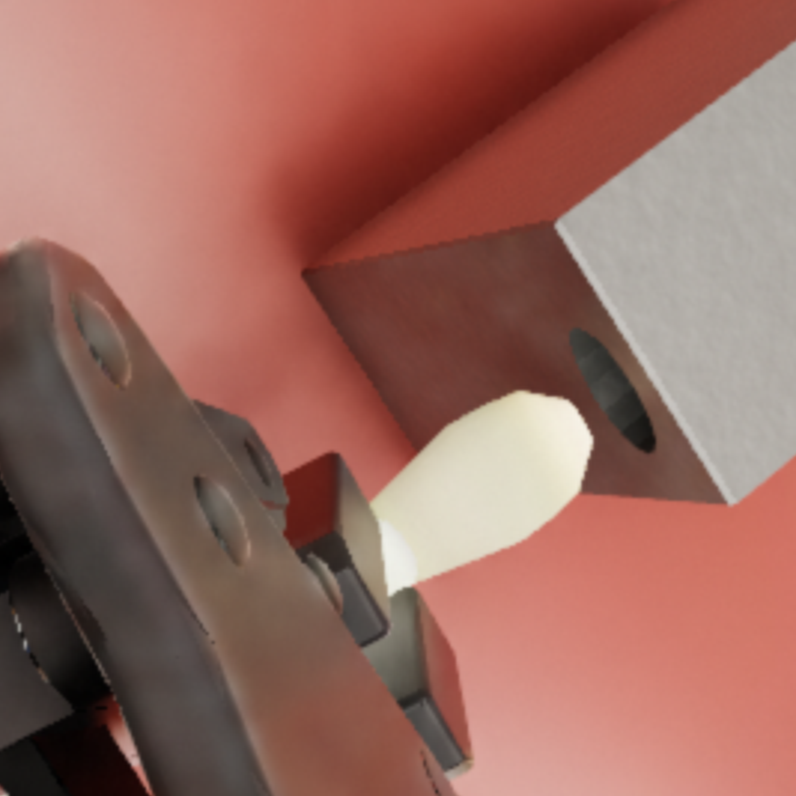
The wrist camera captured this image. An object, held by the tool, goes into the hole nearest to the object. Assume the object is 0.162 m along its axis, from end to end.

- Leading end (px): (579, 421)
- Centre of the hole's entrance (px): (612, 391)
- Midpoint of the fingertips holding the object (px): (294, 586)
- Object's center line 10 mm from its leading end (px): (474, 490)
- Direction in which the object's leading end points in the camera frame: [0.84, -0.54, 0.10]
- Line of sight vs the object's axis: 77°
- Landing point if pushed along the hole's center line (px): (614, 393)
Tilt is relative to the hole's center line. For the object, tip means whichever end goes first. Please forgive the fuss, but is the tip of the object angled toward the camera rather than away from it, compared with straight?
Yes
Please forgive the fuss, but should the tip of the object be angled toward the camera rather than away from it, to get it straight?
No
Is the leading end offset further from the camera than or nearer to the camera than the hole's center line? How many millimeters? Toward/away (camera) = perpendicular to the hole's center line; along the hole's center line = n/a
Further, 0.1 mm
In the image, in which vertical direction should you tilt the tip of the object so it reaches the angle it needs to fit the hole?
Up
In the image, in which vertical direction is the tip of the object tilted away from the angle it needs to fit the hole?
Down
